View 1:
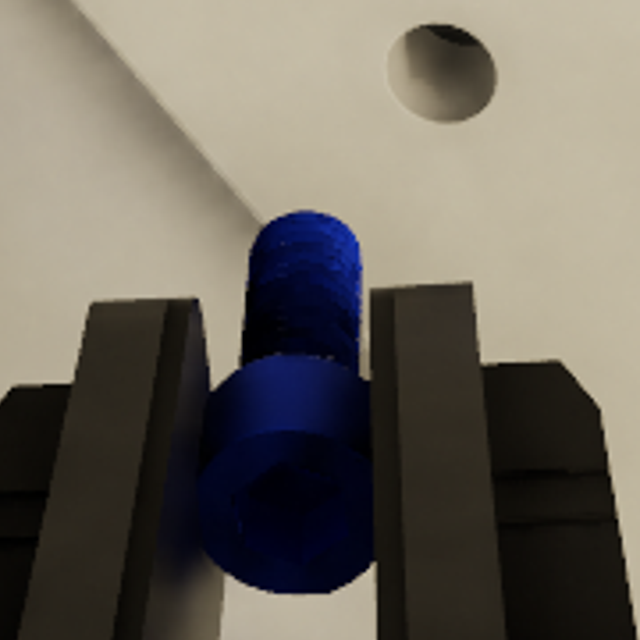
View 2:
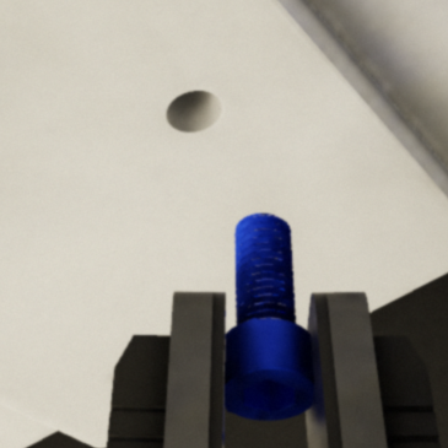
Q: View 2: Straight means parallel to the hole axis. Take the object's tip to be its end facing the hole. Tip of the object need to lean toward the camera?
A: Yes

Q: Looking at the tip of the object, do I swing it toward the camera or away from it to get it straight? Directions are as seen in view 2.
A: Toward

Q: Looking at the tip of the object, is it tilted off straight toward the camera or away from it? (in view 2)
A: Away

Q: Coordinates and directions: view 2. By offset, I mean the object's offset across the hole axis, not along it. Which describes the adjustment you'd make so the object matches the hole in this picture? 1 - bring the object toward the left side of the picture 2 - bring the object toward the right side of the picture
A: 1

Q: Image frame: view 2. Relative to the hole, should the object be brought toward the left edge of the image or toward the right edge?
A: It should be brought toward the left edge.

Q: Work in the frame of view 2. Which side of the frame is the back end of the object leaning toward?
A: Left

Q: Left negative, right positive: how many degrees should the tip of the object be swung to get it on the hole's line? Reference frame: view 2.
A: -10°
